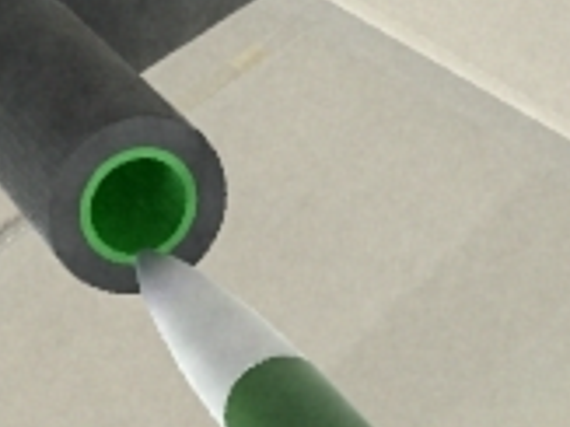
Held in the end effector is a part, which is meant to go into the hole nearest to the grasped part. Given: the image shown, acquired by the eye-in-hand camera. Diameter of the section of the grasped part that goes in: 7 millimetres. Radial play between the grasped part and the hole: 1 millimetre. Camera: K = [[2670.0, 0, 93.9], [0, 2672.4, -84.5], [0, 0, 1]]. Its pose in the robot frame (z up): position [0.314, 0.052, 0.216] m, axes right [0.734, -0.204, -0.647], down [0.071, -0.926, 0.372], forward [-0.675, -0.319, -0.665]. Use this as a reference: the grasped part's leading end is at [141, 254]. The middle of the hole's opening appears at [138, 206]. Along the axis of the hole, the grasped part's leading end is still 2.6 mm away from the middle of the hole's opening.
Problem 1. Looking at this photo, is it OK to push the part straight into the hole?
Not yet. Move the part 3 mm up in the image. Then push it straight in.

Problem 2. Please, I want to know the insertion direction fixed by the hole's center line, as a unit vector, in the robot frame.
[-0.86, 0.00, -0.50]

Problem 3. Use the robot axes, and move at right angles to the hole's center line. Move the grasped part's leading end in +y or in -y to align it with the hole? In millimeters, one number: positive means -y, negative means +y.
-3

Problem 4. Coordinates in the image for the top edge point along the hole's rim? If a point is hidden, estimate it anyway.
[139, 157]

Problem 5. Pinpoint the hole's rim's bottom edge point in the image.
[138, 254]

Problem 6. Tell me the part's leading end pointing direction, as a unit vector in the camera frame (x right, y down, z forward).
[-0.30, -0.24, 0.92]

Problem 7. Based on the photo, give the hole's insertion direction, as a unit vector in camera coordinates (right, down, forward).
[-0.31, -0.25, 0.92]

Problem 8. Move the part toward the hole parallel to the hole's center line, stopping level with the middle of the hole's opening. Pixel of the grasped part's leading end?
[132, 243]

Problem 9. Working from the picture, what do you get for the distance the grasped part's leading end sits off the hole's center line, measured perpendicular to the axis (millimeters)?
3 mm
